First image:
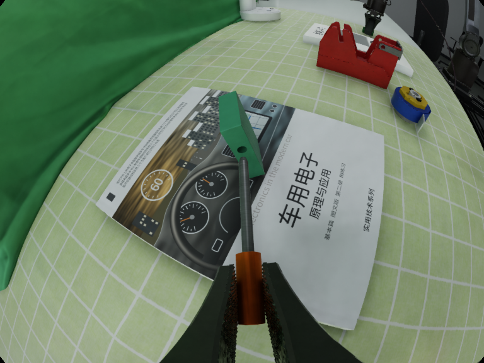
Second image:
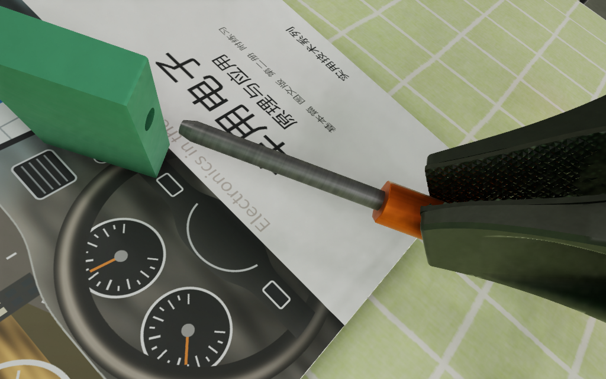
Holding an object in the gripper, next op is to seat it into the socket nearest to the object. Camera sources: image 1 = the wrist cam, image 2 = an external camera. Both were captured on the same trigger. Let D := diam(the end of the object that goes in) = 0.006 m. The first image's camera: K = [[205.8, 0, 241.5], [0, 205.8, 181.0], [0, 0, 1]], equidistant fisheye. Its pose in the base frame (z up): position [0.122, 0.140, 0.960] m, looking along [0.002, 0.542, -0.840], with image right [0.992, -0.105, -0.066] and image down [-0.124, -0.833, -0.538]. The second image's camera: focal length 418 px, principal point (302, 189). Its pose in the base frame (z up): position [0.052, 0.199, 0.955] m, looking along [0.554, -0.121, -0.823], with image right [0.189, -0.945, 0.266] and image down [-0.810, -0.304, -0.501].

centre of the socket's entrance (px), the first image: (242, 149)
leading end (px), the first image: (243, 158)
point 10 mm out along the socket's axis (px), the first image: (243, 161)
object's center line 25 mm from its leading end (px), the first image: (245, 192)
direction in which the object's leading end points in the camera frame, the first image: [-0.04, -0.83, 0.56]
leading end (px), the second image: (181, 126)
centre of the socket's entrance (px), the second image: (149, 119)
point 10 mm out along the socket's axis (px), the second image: (185, 130)
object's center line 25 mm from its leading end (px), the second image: (266, 158)
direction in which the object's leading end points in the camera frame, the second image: [-0.94, -0.35, -0.07]
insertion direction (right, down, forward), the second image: [-0.95, -0.30, -0.12]
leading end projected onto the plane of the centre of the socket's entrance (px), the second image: (149, 116)
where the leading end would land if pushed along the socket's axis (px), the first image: (241, 148)
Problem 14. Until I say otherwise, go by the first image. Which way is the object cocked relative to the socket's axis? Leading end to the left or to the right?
right
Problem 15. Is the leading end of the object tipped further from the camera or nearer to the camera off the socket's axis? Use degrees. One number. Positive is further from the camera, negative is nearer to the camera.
1
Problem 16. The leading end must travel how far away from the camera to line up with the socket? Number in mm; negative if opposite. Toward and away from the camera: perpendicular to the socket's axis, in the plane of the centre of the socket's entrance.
1.7
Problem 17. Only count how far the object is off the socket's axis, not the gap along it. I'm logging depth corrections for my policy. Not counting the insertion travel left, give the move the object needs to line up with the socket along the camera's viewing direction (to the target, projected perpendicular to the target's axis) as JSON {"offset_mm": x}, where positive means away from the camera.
{"offset_mm": 1.7}
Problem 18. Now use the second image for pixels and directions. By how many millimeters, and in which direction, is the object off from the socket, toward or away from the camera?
1.5 mm toward the camera
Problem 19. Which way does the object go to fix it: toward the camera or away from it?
Away from the camera, 1.5 mm.
